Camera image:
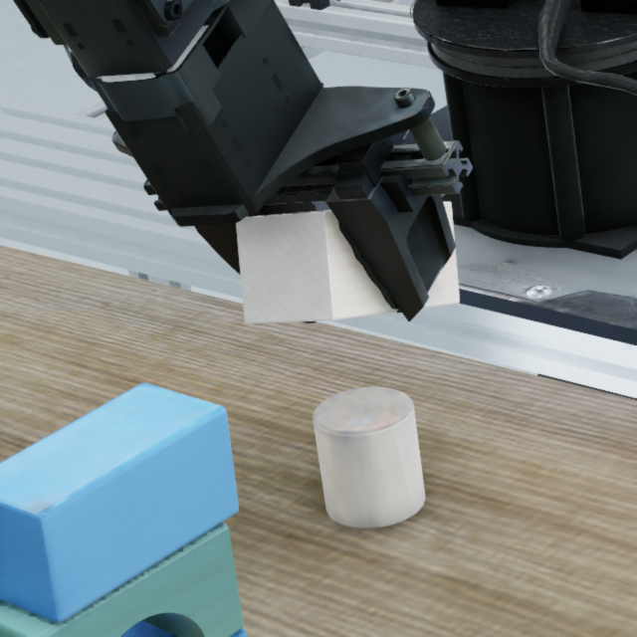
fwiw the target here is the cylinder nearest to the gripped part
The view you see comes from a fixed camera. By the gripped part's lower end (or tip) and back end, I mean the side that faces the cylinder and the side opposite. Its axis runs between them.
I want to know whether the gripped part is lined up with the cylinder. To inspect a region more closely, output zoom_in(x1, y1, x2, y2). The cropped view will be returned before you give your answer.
zoom_in(170, 160, 480, 470)
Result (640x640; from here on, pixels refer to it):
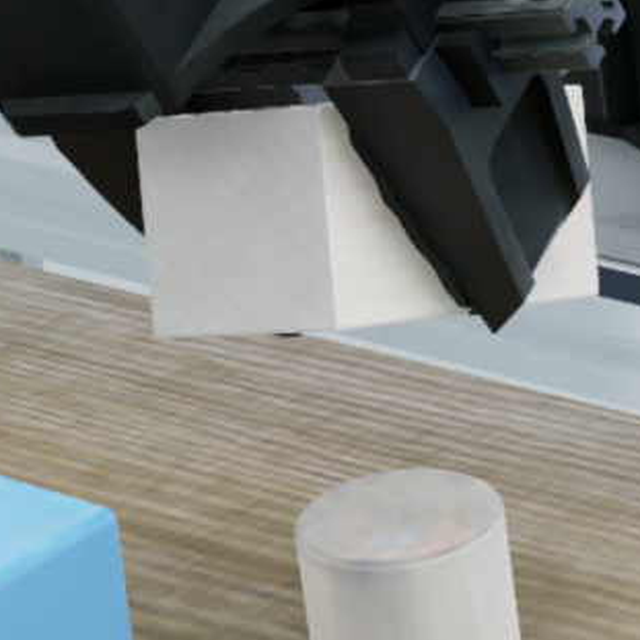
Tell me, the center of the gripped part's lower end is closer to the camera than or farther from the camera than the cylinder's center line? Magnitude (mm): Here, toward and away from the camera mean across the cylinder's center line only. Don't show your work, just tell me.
1 mm closer
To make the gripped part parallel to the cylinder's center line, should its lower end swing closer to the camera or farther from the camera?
farther
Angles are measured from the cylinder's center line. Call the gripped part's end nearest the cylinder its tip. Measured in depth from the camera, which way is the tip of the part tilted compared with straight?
Toward the camera
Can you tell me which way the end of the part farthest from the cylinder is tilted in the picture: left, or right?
Right
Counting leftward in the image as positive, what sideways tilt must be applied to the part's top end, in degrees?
3.7°
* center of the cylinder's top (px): (398,515)
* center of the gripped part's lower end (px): (381,316)
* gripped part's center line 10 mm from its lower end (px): (376,242)
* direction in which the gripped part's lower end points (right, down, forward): [0.07, 1.00, 0.05]
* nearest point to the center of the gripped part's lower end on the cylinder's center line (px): (370,313)
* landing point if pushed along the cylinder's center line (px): (409,519)
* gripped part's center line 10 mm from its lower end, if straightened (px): (372,249)
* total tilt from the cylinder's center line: 22.8°
